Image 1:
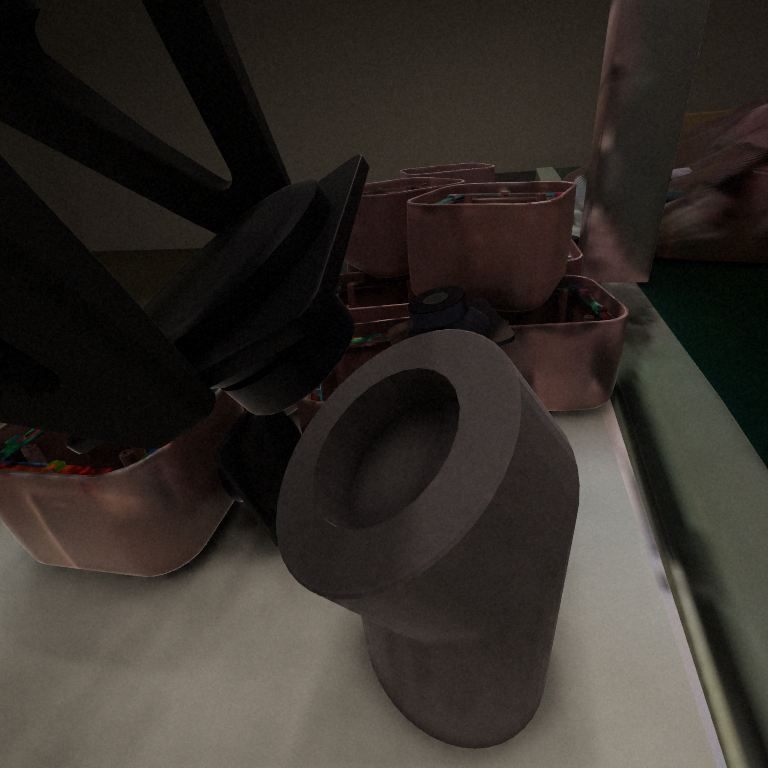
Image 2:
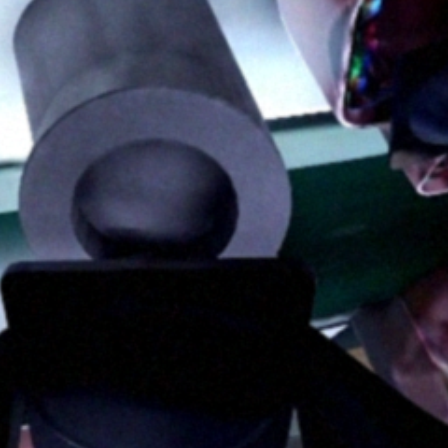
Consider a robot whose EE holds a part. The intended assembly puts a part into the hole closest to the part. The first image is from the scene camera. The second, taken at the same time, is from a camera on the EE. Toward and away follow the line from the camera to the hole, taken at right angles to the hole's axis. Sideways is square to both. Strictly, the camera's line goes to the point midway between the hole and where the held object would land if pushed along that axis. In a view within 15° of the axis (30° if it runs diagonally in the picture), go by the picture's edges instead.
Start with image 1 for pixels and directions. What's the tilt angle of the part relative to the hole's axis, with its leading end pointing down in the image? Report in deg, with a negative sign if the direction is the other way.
3
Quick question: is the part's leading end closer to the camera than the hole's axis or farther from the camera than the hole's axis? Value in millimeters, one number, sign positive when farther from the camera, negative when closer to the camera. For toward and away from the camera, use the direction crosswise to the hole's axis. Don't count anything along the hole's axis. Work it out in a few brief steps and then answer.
Image 1: leading end at (300, 360), hole at (379, 440)
Image 2: leading end at (156, 298), hole at (154, 215)
Let g be the gap along the axis, d the offset away from image 1's camera, and s the offset downward in image 1
s ≈ -2.1 mm
In image 1 it looks 22.5 mm out along the axis: 0.81 g + 0.59 d + 0.01 s = 22.5
In image 2 it looks 18.0 mm out along the axis: 0.53 g - 0.54 d - 0.65 s = 18.0
Solving: g = 29.3 mm, d = -2.1 mm
Final answer: -2.1
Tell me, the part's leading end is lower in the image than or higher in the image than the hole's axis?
Higher
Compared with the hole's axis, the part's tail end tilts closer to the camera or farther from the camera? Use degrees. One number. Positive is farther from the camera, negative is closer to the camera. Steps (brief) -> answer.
Leading end at (300, 360)
20 mm back along its center line: (224, 286)
If it were straight, that would be at (219, 290)
The difference has a component of 0.9 px closer to the camera
At about 0.97 px/mm, that's 0.9 / 0.97 = 0.9 mm
Its tail end leans asin(0.9 / 20) = 3° that way, so its leading end points farther from the camera
Final answer: -3
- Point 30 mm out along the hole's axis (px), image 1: (288, 363)
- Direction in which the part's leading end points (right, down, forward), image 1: [0.55, 0.62, 0.56]
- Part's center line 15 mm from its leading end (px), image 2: (157, 354)
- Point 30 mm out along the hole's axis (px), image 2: (156, 290)
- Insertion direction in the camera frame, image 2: [0.02, -0.46, 0.89]
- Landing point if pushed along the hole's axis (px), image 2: (153, 224)
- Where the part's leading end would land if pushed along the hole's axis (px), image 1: (389, 437)
